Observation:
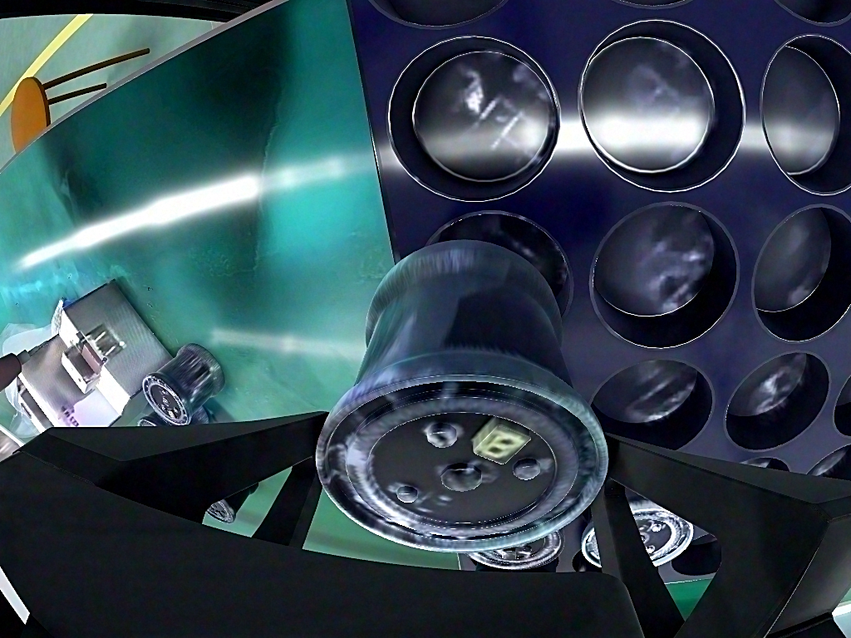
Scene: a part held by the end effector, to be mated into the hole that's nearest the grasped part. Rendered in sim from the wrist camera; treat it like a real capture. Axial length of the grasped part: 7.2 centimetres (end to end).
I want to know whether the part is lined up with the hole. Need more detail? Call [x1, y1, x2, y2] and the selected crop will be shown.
[270, 50, 770, 550]
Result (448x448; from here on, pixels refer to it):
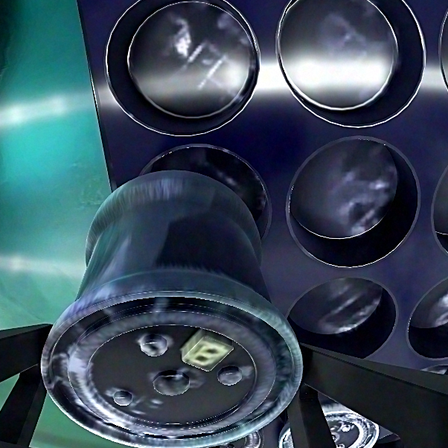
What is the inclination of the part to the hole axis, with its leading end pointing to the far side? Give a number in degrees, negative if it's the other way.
0
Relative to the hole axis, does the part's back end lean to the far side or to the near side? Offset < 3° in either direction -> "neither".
neither
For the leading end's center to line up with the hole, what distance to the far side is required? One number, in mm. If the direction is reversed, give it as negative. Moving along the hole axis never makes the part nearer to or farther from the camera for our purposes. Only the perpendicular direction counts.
3
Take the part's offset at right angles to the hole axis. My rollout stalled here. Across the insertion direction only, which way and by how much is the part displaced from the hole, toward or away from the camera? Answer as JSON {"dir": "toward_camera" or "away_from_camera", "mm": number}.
{"dir": "toward_camera", "mm": 3}
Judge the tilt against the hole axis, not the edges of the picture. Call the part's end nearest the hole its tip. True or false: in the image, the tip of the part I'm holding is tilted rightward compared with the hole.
False
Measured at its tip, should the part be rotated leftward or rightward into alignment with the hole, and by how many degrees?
Rightward, 11°
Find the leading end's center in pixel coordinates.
(173, 248)
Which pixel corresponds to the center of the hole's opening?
(199, 211)
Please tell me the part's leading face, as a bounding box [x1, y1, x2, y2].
[90, 169, 257, 311]
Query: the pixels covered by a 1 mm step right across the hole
1.9
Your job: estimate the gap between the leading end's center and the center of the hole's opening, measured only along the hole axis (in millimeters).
50
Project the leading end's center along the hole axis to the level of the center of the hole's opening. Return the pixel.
(191, 203)
